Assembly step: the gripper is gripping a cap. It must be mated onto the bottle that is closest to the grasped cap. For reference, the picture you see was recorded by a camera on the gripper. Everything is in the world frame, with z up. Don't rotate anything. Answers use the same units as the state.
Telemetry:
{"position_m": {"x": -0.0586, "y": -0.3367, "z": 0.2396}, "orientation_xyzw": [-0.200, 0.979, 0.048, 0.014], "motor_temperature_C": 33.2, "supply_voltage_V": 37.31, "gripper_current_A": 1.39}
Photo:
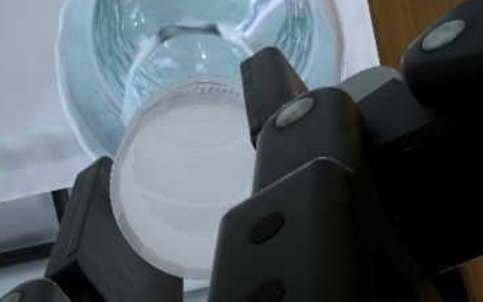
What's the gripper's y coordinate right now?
-0.3367 m
